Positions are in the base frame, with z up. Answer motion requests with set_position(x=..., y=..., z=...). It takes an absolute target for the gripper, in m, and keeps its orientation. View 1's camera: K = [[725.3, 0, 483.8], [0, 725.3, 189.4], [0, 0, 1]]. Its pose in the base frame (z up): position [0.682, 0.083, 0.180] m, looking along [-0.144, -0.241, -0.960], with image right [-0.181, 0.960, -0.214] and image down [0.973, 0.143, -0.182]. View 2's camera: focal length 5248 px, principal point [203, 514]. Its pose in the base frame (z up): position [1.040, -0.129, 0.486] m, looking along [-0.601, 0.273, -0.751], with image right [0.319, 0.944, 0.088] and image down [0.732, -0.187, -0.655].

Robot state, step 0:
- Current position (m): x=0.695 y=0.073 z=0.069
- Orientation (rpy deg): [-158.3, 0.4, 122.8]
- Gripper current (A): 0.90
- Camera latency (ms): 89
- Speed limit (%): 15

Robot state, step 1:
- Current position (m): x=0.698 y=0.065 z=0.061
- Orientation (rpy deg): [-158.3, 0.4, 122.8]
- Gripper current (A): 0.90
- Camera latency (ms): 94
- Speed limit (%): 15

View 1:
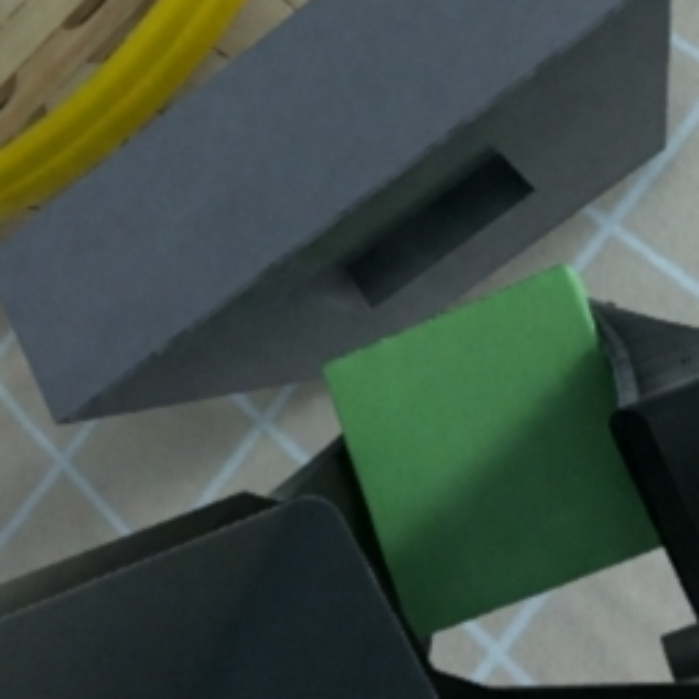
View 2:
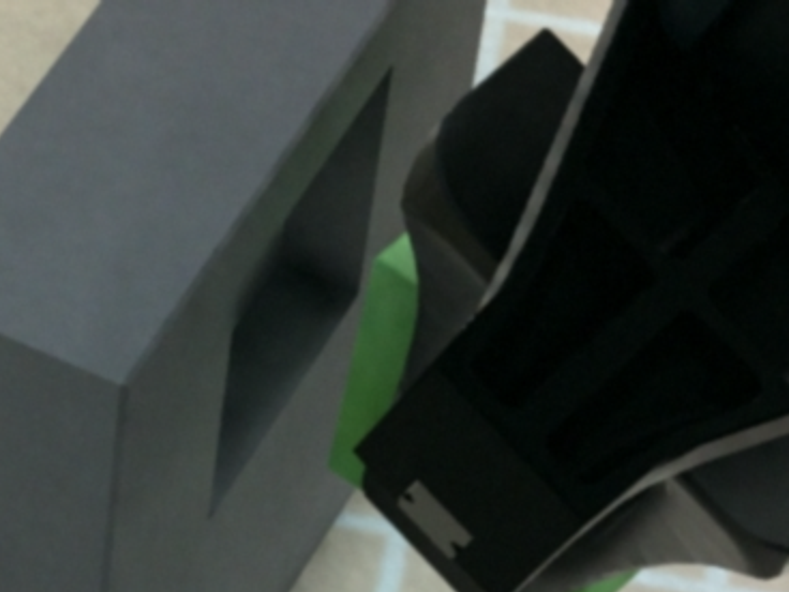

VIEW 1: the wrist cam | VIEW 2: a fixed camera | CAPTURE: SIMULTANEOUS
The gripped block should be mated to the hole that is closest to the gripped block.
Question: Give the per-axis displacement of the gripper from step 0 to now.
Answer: x=0.003 y=-0.008 z=-0.008

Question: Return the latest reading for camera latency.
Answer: 94 ms

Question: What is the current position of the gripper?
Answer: x=0.698 y=0.065 z=0.061

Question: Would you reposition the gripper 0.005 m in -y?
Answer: set_position(x=0.698, y=0.060, z=0.061)
